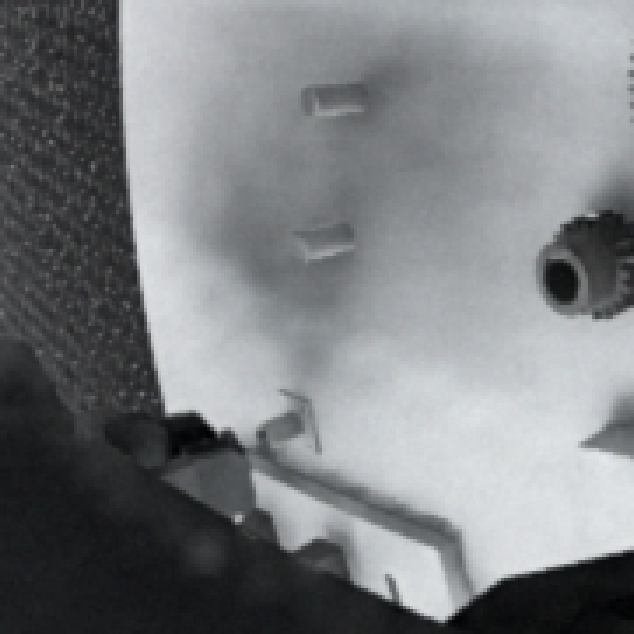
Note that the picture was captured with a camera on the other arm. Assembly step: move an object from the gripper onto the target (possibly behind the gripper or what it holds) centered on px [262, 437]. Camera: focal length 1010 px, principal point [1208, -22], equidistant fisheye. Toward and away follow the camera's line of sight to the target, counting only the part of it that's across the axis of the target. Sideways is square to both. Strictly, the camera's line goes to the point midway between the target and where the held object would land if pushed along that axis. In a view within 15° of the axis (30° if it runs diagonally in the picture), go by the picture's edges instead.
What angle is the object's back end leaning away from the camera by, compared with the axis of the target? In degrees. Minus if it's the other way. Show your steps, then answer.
If it were straight, the object would be seen about 62° from end-on
It's seen about 78° from end-on
Its back end leans 78 - 62 = 16° farther from the camera, so its leading end points closer to the camera
Answer: 16

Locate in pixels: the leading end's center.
[239, 451]

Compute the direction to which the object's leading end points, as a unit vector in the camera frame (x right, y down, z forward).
[0.26, -0.11, 0.96]

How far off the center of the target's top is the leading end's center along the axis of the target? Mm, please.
11.1 mm

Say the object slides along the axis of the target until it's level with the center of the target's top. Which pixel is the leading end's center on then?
[265, 439]
